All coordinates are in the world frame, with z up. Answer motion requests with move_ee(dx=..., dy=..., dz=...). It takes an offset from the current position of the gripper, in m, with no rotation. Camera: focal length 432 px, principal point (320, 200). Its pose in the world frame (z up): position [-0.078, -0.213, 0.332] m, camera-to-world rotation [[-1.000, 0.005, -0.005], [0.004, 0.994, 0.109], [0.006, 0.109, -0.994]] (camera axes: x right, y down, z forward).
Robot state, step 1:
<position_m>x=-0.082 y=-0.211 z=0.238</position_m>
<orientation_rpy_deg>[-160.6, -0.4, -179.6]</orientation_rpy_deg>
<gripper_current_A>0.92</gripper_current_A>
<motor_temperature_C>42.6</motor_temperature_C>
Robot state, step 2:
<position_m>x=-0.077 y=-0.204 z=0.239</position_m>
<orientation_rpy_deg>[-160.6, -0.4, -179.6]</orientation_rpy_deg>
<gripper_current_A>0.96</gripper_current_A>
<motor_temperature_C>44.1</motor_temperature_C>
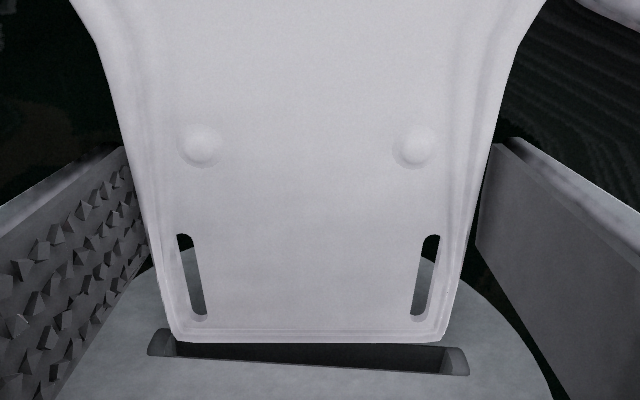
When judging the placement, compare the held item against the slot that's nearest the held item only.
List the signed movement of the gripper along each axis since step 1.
x=0.005 y=0.007 z=0.001
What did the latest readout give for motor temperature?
44.1 C
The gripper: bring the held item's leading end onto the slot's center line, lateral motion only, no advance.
move_ee(dx=0.000, dy=0.001, dz=0.003)
